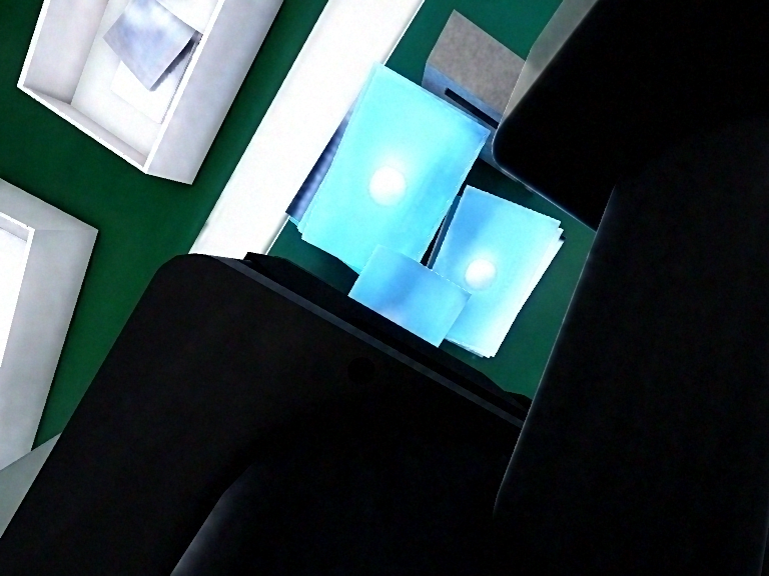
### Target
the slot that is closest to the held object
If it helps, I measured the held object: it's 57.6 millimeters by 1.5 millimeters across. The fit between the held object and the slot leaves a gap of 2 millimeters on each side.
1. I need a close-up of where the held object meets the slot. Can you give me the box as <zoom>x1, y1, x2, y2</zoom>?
<zoom>290, 30, 670, 410</zoom>
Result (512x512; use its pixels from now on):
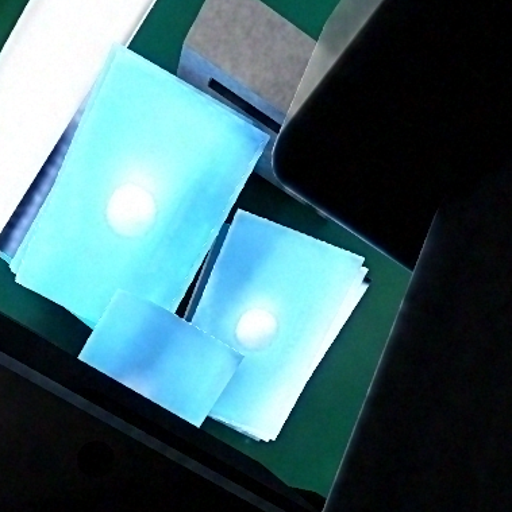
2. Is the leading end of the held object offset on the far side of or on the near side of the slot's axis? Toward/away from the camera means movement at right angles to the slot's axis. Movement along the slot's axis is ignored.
Far side
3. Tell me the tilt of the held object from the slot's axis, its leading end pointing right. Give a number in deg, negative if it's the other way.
-1
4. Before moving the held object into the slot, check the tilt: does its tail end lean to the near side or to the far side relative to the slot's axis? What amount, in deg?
5° to the near side
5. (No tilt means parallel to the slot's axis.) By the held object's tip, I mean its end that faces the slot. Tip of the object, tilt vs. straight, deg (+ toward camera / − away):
-5°
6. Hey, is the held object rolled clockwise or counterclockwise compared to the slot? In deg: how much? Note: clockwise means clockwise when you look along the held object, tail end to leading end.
1° counterclockwise
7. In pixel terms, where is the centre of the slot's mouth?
(282, 132)
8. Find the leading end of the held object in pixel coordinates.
(183, 319)
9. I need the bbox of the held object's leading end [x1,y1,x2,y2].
[120, 282, 244, 355]
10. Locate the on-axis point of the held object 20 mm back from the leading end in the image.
(157, 362)
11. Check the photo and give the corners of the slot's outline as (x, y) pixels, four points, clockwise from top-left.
(210, 76), (358, 178), (348, 182), (206, 85)
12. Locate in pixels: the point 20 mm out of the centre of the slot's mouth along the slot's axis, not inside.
(249, 186)
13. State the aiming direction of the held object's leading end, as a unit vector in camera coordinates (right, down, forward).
[0.50, -0.86, -0.12]
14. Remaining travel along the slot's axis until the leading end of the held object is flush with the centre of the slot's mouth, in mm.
72.8 mm
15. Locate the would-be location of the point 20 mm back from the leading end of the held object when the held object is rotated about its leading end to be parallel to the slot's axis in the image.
(157, 361)
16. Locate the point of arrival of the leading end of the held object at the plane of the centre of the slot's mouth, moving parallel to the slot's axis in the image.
(295, 142)
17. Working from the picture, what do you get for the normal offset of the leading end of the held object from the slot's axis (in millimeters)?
6.0
